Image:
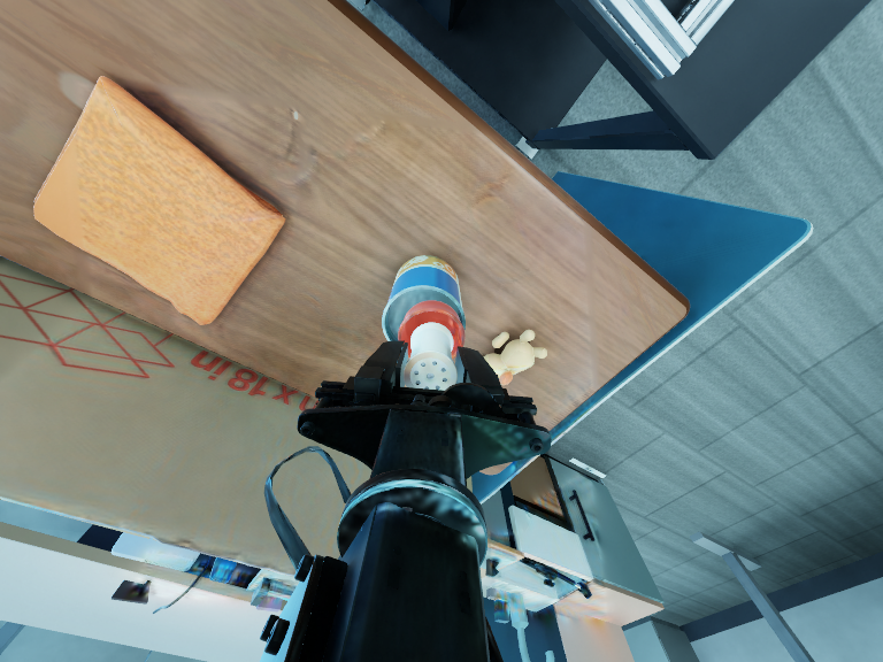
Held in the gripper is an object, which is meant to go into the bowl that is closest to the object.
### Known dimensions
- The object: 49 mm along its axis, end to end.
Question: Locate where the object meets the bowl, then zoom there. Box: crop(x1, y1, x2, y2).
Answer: crop(320, 280, 490, 450)
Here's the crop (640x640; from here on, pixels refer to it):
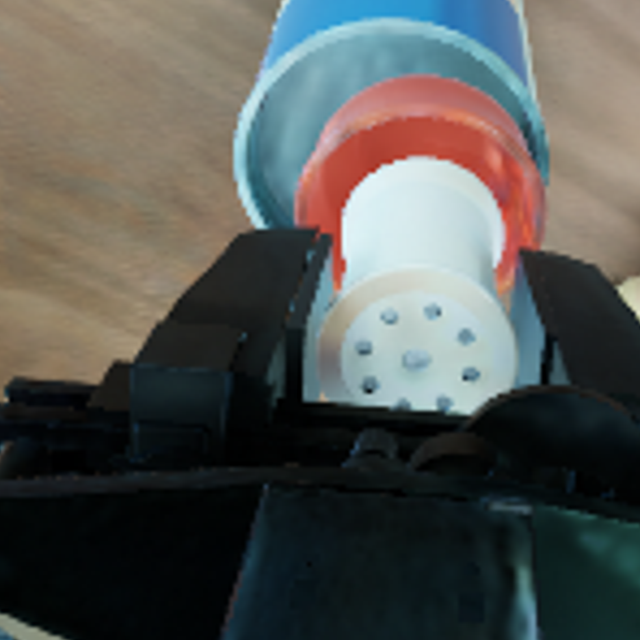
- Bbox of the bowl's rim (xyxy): [306, 118, 534, 312]
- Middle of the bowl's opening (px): (420, 220)
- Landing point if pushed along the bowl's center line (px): (423, 218)
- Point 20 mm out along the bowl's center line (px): (418, 281)
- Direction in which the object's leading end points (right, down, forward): [-0.01, -0.33, 0.94]
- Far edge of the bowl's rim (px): (417, 313)
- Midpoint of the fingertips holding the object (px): (421, 309)
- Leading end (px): (422, 234)
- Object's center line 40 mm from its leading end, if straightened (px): (418, 375)
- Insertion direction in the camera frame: [-0.01, -0.51, 0.86]

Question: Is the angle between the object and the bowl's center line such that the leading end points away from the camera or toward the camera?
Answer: Away
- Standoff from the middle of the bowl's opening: 5.4 mm
